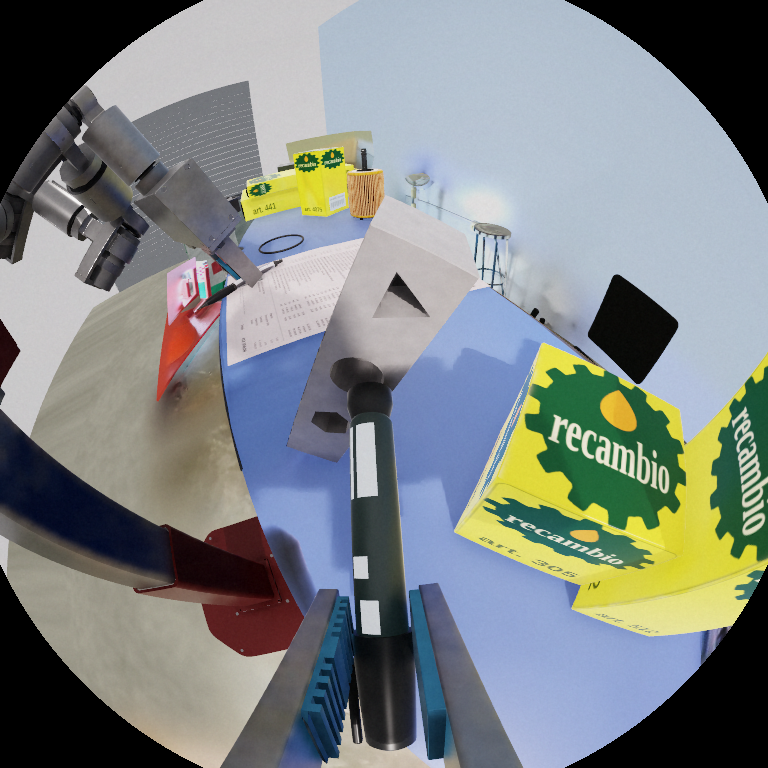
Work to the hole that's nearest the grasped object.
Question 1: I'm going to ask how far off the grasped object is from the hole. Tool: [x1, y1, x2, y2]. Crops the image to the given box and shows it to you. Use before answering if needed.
[250, 300, 480, 530]
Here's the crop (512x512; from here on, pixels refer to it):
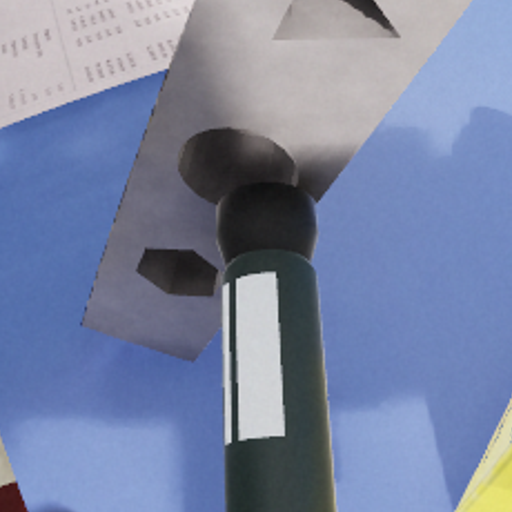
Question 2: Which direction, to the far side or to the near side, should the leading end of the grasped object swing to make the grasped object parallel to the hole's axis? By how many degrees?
4 deg to the far side
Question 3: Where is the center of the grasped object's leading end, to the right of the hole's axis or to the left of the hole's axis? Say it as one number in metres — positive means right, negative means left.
0.0060
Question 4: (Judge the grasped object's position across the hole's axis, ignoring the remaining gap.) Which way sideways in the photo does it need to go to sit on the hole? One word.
left
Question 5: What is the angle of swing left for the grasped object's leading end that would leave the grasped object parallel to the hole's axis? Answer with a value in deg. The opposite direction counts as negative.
-11
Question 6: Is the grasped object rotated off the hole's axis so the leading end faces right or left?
left
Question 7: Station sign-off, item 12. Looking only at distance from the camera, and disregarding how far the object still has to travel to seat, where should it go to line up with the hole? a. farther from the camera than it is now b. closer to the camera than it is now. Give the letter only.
b
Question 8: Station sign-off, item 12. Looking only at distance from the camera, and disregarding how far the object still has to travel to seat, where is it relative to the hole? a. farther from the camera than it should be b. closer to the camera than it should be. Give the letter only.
a
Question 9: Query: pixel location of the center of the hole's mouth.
[237, 172]
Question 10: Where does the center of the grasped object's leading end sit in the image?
[265, 201]
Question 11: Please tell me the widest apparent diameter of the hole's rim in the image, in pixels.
122
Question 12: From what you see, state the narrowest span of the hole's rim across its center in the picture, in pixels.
80
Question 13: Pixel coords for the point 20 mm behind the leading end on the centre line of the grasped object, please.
[270, 304]
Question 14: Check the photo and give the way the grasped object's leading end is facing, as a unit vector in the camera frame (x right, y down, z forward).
[-0.06, -0.82, 0.56]
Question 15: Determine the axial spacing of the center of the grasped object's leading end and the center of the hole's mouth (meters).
0.0013
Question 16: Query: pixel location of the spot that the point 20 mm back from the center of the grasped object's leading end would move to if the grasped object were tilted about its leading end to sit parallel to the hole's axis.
[247, 297]
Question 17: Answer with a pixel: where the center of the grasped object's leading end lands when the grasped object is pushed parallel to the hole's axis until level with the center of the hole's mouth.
[267, 195]
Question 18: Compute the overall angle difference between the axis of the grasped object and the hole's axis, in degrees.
12
